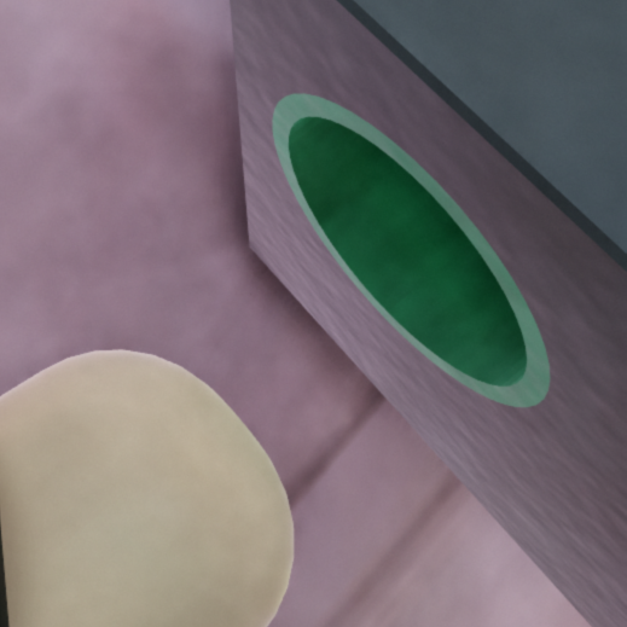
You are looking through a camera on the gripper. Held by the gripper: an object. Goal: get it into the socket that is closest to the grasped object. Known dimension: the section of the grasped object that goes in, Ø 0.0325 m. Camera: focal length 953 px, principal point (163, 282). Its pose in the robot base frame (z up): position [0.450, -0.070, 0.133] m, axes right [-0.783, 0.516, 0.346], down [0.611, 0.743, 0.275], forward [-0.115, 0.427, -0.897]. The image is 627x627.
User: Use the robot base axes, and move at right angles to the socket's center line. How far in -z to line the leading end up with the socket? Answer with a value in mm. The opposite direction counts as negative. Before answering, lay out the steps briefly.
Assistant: Move down in the image ≈ -3.1 mm, along [0.00, 0.83, 0.56]
Move away from the camera ≈ 1.9 mm, along [0.00, 0.56, -0.83]
z: -3.1 × 0.56 + 1.9 × -0.83 = -3.3 mm
Final answer: 3.3

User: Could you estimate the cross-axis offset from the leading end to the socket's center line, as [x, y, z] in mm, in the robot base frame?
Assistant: [0.0, -1.6, -3.3]

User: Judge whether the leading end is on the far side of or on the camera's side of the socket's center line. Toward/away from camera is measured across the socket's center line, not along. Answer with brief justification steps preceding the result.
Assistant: Leading end at (239, 423), socket at (397, 254)
Gap along the axis ≈ 23.5 mm
Pushed straight in, it lands at (422, 274)
Its miss has a component of 6.0 px towards the camera
Scale that way ≈ 3.25 px/mm
Offset = 6.0 / 3.25 = 1.8 mm
Final answer: camera's side

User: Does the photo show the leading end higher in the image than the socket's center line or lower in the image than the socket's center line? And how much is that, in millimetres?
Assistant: lower, 3.1 mm

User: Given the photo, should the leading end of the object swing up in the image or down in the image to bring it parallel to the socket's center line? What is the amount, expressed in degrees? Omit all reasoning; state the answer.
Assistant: down, 1 degree

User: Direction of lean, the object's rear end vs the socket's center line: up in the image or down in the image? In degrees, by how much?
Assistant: down, 1 degree

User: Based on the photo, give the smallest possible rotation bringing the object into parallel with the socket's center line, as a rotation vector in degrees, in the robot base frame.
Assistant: [0, 1, 0]

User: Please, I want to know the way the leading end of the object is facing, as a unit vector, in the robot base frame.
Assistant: [-1.00, -0.01, -0.03]

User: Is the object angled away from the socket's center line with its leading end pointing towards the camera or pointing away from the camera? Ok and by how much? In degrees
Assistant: away, 1 degree

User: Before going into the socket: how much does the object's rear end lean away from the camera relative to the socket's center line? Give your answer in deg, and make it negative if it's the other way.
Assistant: -1

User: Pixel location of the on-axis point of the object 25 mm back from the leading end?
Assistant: (33, 596)

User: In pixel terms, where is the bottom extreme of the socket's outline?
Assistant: (510, 385)

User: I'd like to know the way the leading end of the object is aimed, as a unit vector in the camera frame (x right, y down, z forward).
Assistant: [0.77, -0.62, 0.14]

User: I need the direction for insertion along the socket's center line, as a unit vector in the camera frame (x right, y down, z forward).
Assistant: [0.78, -0.61, 0.11]

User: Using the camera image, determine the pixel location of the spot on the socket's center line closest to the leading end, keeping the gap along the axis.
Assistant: (217, 399)

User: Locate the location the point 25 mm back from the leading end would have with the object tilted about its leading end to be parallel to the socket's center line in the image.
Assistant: (31, 591)

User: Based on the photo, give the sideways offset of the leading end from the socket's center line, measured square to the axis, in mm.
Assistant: 3.6 mm
